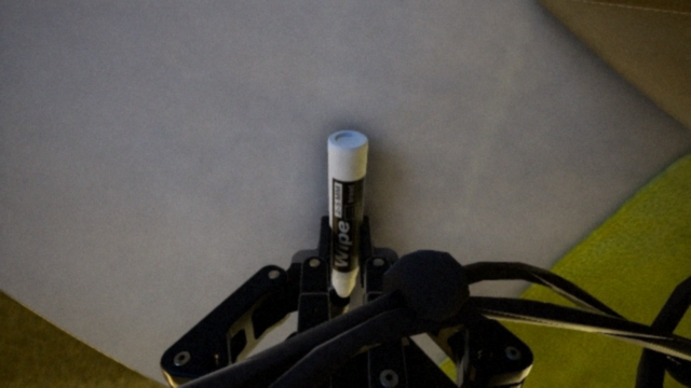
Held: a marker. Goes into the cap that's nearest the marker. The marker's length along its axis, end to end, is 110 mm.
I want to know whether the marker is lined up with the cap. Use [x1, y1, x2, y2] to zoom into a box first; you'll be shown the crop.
[290, 220, 400, 330]
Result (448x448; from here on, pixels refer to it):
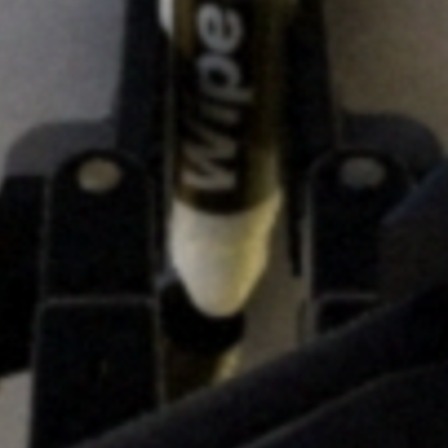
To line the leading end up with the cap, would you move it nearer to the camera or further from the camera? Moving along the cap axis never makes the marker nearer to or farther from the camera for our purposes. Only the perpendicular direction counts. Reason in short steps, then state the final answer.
Leading end at [218, 295], cap at [200, 316]
Gap along the axis ≈ 3.1 mm
Pushed straight in, it lands at [212, 308]
Its miss has a component of 12.5 px further from the camera
Scale that way ≈ 4.61 px/mm
Offset = 12.5 / 4.61 = 2.7 mm
Final answer: nearer
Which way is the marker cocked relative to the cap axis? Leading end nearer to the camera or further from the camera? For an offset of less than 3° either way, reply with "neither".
further
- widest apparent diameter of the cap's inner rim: 94 px
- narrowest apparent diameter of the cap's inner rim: 68 px
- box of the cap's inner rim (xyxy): [155, 281, 245, 354]
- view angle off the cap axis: 45°
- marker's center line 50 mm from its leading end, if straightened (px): [323, 52]
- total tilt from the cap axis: 17°
